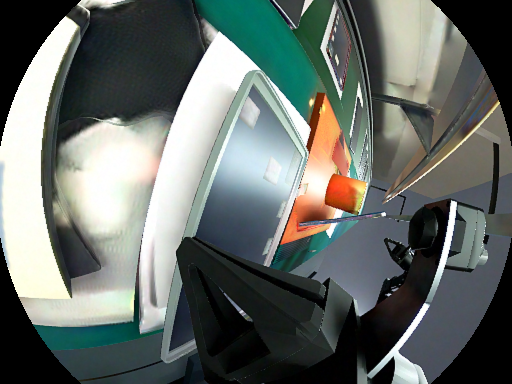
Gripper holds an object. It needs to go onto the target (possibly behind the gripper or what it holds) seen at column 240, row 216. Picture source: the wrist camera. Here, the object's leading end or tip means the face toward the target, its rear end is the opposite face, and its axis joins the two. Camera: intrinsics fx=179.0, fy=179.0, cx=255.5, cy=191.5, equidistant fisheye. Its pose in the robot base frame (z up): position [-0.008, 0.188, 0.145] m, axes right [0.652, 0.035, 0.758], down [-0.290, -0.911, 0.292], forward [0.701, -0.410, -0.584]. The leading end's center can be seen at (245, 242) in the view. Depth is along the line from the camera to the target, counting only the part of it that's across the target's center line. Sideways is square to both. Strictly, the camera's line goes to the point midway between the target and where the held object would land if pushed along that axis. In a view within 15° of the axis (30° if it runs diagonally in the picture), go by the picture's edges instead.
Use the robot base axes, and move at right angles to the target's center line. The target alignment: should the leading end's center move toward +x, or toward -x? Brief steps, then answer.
Move toward the bottom of the picture ≈ -21.5 mm, along [-0.71, -0.70, 0.00]
Move further from the camera ≈ 2.2 mm, along [0.70, -0.71, 0.00]
x: -21.5 × -0.71 + 2.2 × 0.7 = 16.8 mm
So: +x

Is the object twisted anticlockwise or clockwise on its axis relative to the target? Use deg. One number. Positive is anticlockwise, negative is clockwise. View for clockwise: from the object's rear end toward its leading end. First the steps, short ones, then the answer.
Across its leading end, its midline runs from (212, 330) to (286, 123)
Matched to the target, that would run from (217, 326) to (283, 118)
So it's rolled about 5° clockwise
So: -5

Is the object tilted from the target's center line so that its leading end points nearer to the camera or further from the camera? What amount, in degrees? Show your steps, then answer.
If it were straight, the object would be seen about 58° from end-on
It's seen about 65° from end-on
Its rear end leans 65 - 58 = 7° further from the camera, so its leading end points nearer to the camera
So: nearer, 7°

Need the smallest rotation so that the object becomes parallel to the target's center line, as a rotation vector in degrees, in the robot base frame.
[-2, -7, 0]

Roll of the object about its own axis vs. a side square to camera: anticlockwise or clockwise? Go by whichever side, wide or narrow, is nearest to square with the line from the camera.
anticlockwise

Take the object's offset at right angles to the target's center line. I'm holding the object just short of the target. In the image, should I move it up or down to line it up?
up

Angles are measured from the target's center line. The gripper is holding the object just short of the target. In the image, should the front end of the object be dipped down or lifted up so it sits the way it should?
up

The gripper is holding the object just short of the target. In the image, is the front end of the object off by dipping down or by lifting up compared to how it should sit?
down

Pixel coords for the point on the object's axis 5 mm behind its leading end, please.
(249, 244)

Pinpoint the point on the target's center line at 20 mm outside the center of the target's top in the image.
(254, 223)

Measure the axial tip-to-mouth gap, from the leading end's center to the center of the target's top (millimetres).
22.4 mm

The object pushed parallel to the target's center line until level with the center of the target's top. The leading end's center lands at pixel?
(229, 232)

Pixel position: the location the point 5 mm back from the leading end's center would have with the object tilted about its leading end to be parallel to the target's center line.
(248, 244)
